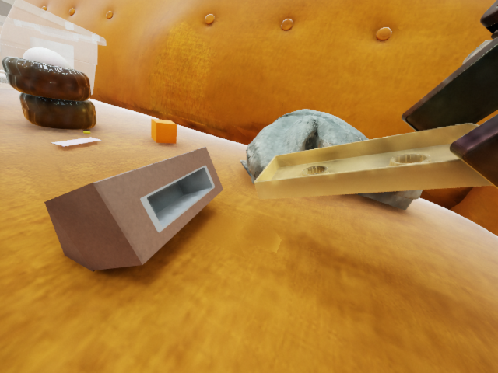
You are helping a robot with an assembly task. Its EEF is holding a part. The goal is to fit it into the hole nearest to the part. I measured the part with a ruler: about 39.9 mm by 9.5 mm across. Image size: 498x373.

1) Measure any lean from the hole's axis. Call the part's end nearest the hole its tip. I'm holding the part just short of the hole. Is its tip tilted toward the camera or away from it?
Away from the camera.
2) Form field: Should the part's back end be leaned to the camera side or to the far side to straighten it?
The back end should be leaned 7° to the far side.
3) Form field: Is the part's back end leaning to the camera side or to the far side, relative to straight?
The back end leans 7° to the camera side.
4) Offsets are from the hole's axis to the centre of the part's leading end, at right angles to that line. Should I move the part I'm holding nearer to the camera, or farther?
I should move it nearer.
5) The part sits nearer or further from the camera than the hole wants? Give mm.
Further, 29 mm.
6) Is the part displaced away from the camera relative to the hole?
Yes
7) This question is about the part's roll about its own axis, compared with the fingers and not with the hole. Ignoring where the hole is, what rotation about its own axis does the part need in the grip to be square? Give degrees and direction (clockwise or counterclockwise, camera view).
3° counterclockwise
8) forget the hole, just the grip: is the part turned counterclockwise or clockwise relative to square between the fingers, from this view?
clockwise
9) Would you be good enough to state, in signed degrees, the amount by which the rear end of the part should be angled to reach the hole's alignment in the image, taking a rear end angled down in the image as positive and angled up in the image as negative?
-8°
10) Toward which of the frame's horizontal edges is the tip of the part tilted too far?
Toward the top edge
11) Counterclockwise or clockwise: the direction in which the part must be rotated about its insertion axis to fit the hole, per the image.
clockwise
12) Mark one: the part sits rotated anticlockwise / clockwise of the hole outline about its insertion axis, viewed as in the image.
anticlockwise
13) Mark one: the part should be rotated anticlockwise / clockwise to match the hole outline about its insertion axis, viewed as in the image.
clockwise
